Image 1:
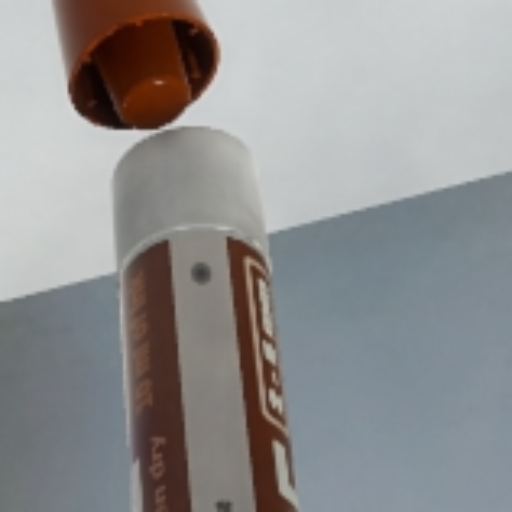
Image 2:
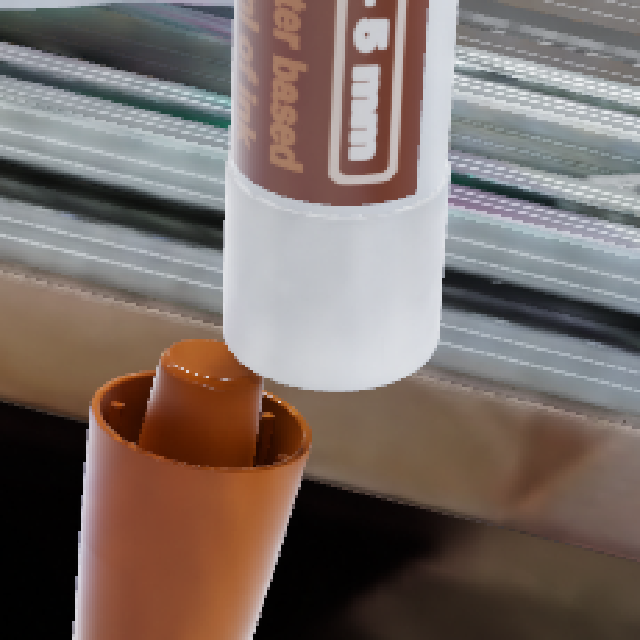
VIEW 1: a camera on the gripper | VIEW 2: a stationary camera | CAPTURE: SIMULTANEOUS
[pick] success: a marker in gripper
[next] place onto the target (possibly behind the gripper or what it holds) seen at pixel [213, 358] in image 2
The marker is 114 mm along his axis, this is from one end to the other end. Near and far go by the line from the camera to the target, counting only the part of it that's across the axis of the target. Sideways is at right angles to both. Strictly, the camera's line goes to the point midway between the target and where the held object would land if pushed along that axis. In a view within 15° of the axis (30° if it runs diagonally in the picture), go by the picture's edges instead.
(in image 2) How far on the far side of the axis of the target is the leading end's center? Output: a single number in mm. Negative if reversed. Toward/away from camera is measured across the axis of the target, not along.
-0.4

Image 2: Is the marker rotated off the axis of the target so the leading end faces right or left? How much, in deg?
7° right

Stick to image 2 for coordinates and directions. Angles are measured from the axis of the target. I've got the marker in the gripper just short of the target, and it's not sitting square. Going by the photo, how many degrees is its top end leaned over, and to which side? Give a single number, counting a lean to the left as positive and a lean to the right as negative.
7°

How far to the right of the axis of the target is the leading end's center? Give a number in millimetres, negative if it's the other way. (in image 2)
9.1

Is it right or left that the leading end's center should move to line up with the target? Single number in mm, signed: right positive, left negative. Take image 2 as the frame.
-9.1

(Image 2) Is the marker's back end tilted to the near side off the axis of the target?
yes

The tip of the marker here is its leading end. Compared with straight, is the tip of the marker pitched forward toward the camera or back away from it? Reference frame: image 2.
The tip is pitched back away from the camera.
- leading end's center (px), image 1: (184, 179)
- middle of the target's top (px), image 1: (156, 107)
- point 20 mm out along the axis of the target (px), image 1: (200, 234)
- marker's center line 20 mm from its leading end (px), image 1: (195, 304)
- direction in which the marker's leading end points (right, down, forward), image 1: [0.02, -0.84, 0.55]
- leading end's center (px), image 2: (330, 333)
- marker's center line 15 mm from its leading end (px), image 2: (338, 175)
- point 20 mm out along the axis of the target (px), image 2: (255, 135)
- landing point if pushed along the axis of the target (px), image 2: (321, 380)
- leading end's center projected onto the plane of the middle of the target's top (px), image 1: (175, 153)

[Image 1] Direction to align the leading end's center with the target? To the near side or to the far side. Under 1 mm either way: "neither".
near side

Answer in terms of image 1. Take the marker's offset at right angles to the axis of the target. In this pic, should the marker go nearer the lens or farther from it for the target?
Nearer
